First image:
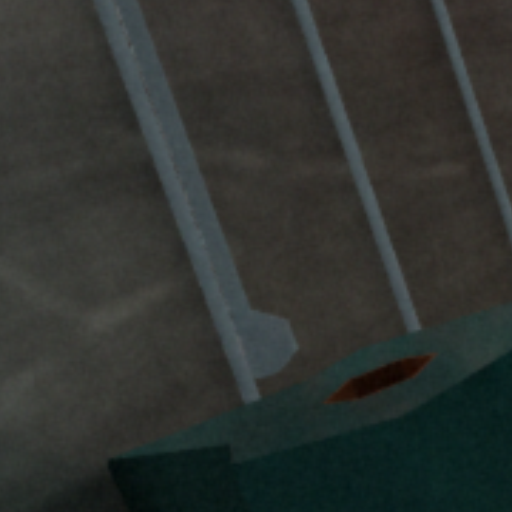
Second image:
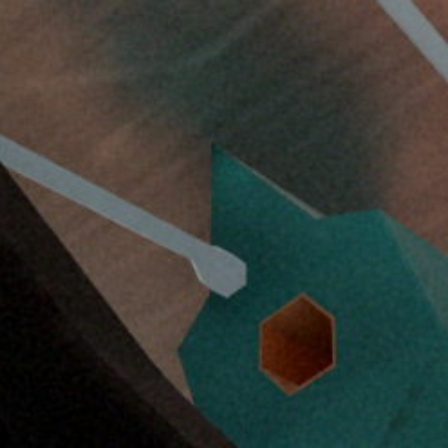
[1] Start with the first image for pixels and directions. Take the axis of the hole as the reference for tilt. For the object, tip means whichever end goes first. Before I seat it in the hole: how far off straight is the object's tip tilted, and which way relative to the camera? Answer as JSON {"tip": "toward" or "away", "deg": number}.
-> {"tip": "away", "deg": 2}

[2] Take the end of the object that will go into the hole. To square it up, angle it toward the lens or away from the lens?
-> Toward the lens

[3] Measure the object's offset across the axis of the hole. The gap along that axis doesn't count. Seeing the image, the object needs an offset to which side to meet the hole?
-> The right

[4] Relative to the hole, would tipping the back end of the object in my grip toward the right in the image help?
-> No

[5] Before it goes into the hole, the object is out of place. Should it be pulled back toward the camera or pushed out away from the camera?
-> Pulled back
